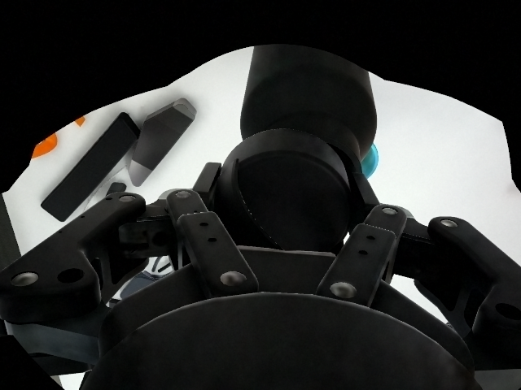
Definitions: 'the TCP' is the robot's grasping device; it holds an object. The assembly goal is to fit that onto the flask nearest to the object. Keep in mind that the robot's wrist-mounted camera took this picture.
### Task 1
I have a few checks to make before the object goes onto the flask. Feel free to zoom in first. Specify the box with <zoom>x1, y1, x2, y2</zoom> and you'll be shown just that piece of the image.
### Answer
<zoom>160, 70, 410, 320</zoom>
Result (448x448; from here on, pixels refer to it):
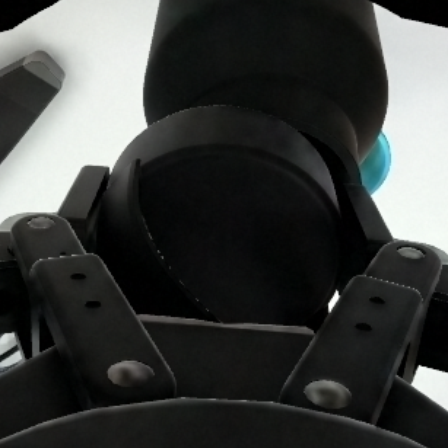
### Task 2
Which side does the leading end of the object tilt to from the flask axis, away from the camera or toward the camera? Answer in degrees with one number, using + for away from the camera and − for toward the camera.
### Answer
13
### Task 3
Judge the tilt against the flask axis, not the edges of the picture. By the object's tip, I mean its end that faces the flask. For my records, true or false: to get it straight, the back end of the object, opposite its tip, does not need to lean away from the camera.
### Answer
False
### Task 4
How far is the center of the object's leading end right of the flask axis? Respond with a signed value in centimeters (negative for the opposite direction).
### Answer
-1.14
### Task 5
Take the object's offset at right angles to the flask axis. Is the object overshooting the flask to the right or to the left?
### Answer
left
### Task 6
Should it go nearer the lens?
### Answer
No
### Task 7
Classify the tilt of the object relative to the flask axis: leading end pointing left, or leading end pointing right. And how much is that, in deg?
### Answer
Left, 2°
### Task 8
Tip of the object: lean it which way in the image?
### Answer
Right
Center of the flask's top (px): (263, 194)
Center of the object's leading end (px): (219, 210)
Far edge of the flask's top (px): (258, 258)
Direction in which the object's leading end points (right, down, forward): [0.06, -0.53, 0.84]
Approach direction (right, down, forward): [0.09, -0.71, 0.69]
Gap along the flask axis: 0.79 cm
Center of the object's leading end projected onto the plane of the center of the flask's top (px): (220, 190)
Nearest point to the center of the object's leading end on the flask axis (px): (262, 214)
